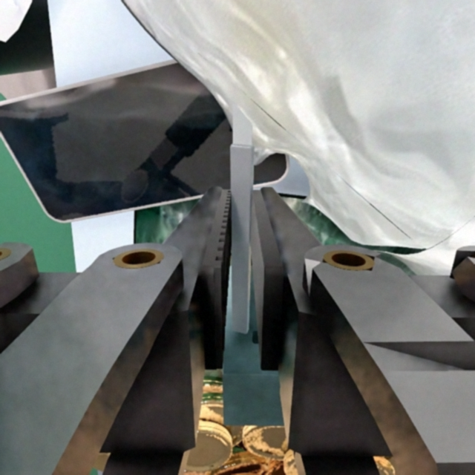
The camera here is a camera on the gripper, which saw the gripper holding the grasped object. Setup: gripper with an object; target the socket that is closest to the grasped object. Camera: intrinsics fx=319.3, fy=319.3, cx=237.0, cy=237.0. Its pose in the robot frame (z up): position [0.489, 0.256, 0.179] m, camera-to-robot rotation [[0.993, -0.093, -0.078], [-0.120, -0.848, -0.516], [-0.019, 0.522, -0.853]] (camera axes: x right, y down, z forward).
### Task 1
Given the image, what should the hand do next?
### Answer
Roll the object 17 deg counterclockwise, as seen from its tail end. Move the object 10.7 mm right. Then guide it straight in.
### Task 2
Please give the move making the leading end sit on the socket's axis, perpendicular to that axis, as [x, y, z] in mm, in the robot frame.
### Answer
[10.6, -1.4, 0.9]
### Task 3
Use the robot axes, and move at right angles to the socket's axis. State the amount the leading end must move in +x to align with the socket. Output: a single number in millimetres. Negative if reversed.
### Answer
10.6
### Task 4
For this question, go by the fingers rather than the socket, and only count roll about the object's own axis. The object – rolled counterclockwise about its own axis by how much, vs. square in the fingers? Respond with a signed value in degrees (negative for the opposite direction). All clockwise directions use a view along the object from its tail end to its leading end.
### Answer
-17
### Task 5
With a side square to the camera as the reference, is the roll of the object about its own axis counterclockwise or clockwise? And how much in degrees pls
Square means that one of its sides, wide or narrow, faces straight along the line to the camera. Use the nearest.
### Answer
Clockwise, 17 deg
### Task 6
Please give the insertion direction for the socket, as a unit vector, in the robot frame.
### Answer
[-0.13, -0.99, 0.00]
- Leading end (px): (240, 330)
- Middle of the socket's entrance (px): (264, 337)
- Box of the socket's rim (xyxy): [251, 330, 276, 344]
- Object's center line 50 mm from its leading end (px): (241, 235)
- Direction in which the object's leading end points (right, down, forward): [0.00, 0.84, 0.54]
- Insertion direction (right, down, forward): [-0.01, 0.85, 0.52]
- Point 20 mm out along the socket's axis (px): (266, 304)
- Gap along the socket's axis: 3.3 mm
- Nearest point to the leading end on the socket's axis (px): (264, 332)
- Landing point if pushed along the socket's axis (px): (240, 335)
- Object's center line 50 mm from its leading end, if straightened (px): (242, 233)
